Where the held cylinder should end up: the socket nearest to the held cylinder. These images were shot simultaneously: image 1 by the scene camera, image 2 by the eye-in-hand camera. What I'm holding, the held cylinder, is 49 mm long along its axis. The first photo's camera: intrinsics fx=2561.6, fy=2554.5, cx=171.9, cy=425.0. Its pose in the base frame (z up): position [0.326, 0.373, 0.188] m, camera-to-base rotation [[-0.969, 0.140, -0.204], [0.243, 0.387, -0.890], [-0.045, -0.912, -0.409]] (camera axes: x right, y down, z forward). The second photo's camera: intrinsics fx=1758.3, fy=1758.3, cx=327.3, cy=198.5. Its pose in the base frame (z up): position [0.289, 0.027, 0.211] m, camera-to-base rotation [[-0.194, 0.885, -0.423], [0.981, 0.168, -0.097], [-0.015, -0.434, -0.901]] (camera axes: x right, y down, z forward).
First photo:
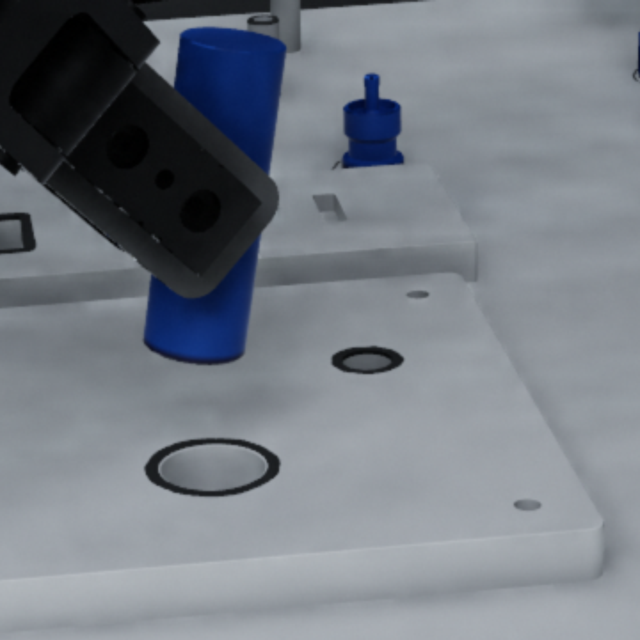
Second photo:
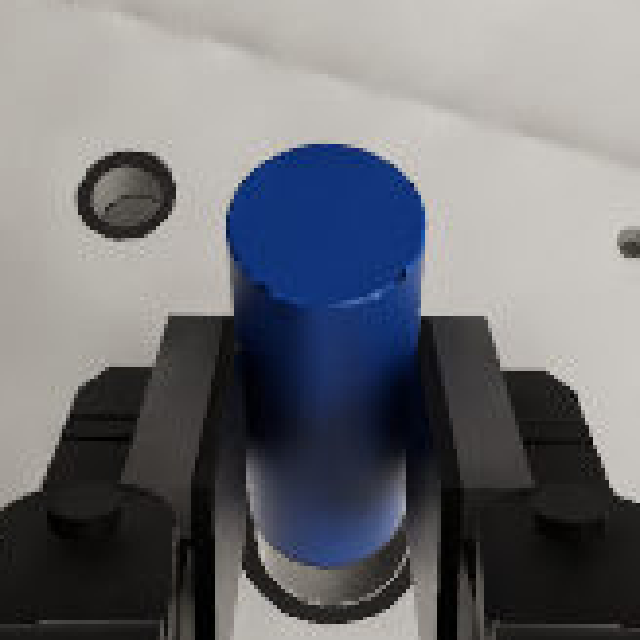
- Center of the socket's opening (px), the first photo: [212, 466]
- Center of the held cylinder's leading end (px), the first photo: [193, 348]
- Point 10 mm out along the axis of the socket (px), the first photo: [210, 409]
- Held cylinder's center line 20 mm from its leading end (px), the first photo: [209, 225]
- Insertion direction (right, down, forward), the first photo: [0.05, 0.91, 0.41]
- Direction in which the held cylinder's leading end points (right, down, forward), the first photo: [-0.12, 0.93, 0.35]
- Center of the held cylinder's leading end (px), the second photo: [327, 497]
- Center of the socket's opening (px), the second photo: [333, 529]
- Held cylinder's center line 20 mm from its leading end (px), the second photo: [327, 400]
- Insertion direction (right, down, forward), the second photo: [0.01, 0.43, 0.90]
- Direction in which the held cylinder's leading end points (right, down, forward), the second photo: [0.00, 0.58, 0.81]
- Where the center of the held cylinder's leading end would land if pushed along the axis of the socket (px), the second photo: [330, 549]
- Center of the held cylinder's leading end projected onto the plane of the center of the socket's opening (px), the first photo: [199, 469]

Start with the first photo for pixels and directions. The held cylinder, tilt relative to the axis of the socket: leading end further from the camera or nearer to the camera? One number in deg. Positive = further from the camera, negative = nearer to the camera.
-4

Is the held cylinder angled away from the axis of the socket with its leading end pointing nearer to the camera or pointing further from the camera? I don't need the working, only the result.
Nearer

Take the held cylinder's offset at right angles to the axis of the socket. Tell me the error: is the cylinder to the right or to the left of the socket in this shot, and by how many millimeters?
To the left, 2 millimeters

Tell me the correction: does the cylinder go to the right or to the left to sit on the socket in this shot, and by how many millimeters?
To the right, 2 millimeters

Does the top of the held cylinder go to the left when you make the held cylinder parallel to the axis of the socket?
Yes

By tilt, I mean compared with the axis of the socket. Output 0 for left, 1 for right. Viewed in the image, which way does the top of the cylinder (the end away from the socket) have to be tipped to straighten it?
0

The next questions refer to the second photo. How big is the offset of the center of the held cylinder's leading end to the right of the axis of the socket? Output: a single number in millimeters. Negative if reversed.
0

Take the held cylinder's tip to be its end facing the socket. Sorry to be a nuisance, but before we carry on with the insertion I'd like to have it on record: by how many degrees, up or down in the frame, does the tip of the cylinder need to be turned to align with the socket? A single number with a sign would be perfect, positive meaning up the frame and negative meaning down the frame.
+10°

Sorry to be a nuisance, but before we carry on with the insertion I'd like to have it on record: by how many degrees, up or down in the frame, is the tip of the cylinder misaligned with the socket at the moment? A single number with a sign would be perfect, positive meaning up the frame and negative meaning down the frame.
-10°
